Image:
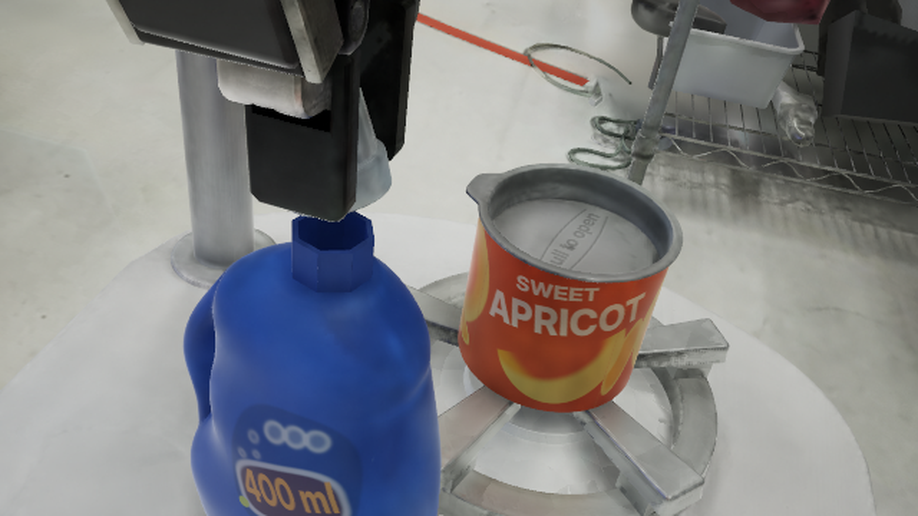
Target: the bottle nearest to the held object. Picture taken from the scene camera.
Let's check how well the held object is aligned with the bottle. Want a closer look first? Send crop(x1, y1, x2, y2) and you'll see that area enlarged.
crop(240, 100, 400, 260)
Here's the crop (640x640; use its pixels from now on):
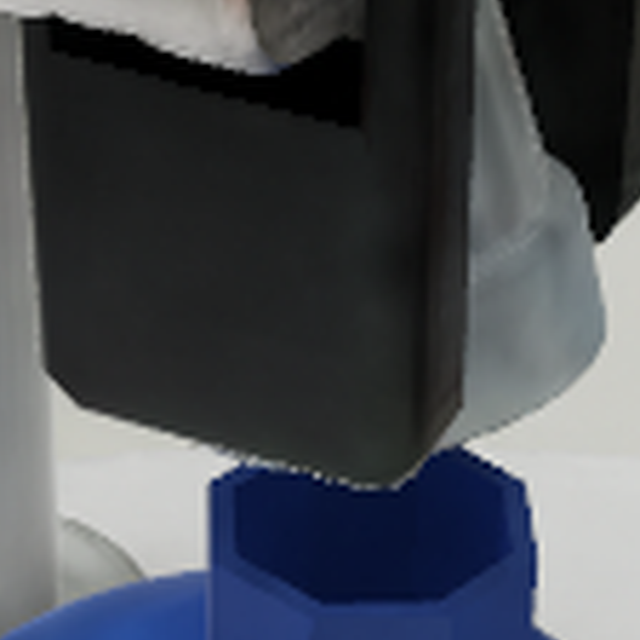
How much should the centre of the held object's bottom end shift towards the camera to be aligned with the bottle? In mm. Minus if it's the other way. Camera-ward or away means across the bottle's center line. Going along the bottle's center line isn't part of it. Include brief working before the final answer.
Lower end at (395, 370), bottle at (373, 518)
Gap along the axis ≈ 8.3 mm
Pushed straight on, it lands at (389, 491)
Its miss has a component of 28.1 px farther from the camera
Scale that way ≈ 10.16 px/mm
Offset = 28.1 / 10.16 = 2.8 mm
Final answer: 2.8
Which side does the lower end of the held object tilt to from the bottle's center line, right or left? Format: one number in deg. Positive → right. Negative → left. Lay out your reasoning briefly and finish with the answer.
Lower end at (395, 370)
10 mm back along its center line: (355, 206)
If it were straight, that would be at (402, 214)
The difference has a component of 48.1 px left
At about 18.51 px/mm, that's 48.1 / 18.51 = 2.6 mm
Its rear end leans asin(2.6 / 10) = 15° that way, so its lower end points right
Final answer: 15
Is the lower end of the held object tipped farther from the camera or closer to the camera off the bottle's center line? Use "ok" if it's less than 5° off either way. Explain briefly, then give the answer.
If it were straight, the held object would be seen about 57° from end-on
It's seen about 66° from end-on
Its rear end leans 66 - 57 = 9° farther from the camera, so its lower end points closer to the camera
Final answer: Closer
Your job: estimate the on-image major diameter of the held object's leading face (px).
439
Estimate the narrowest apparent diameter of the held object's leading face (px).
181
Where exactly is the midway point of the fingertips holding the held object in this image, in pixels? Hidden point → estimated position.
(367, 295)
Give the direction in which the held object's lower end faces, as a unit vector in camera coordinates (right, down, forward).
[0.15, 0.85, 0.50]
